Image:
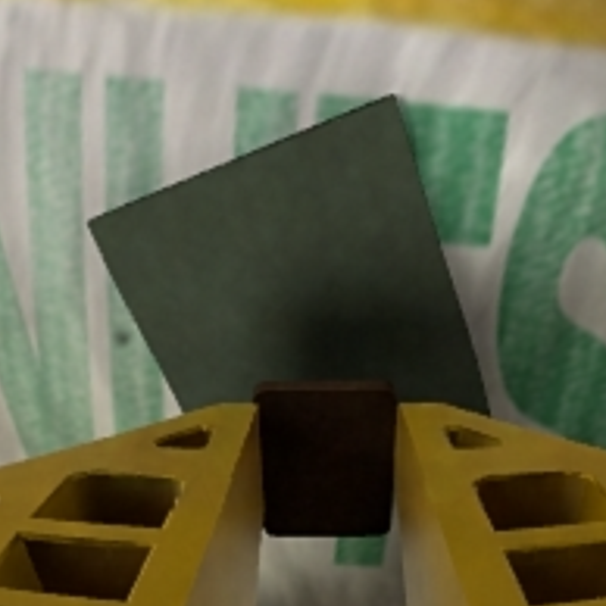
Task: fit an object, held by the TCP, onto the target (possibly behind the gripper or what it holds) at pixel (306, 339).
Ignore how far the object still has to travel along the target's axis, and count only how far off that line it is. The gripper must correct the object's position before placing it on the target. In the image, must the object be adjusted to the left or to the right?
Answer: To the left

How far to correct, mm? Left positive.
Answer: 3.0 mm

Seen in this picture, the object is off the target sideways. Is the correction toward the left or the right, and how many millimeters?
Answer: Toward the left, 3.0 mm

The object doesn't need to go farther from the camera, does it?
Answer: No, it doesn't.

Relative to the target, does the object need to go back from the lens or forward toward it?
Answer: Forward toward the lens, 1.9 mm.

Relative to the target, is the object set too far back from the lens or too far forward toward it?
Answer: Too far back from the lens, 1.9 mm.

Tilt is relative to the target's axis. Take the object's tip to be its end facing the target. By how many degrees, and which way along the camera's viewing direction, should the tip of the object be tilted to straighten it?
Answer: 4° away from the camera
